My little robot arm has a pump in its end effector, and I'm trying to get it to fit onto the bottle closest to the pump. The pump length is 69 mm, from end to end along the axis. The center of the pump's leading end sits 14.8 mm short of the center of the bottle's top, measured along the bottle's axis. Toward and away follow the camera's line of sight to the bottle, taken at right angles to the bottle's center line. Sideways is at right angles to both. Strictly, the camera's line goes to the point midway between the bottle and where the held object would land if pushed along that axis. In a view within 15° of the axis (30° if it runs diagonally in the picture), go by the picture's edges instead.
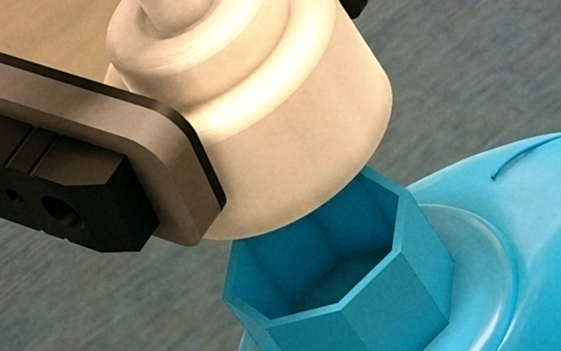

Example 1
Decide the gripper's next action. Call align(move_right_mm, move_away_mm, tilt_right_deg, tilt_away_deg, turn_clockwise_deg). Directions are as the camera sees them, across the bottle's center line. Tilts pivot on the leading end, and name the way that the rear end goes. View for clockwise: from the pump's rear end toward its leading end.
align(-3.6, -4.7, 0, -1, 0)
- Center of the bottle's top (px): (314, 244)
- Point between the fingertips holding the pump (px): (241, 53)
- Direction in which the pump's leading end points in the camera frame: [0.45, 0.64, 0.63]
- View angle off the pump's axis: 54.5°
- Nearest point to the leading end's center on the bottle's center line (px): (265, 174)
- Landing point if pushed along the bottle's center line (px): (323, 212)
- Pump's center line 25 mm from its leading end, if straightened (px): (188, 14)
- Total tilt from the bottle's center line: 0.7°
